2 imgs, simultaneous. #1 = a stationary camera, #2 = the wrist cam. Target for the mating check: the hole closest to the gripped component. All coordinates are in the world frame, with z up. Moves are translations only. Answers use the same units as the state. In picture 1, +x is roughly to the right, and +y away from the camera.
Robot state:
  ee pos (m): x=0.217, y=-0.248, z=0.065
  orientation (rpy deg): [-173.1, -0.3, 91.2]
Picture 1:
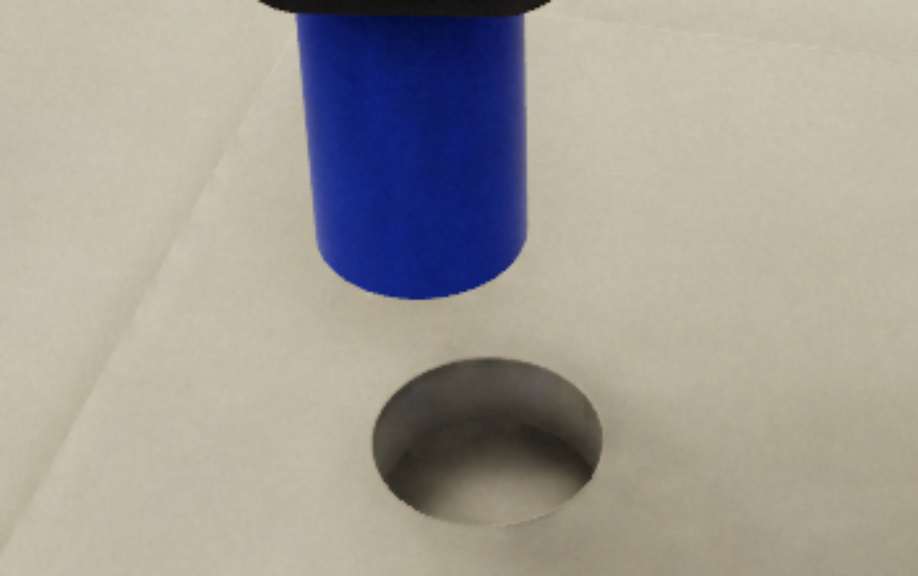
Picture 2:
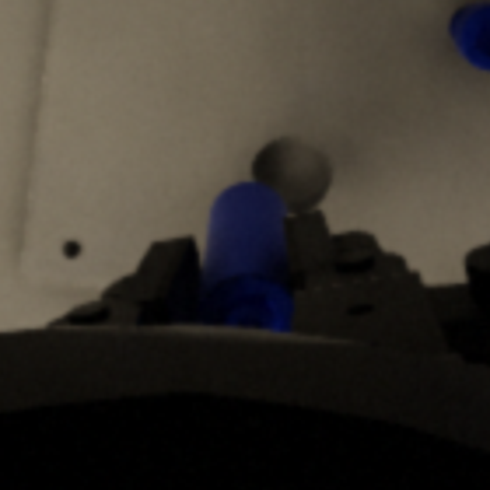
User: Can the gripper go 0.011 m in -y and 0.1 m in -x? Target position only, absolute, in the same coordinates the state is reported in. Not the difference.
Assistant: x=0.117, y=-0.259, z=0.065

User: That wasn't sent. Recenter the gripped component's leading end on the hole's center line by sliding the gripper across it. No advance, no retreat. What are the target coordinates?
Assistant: x=0.221, y=-0.258, z=0.065
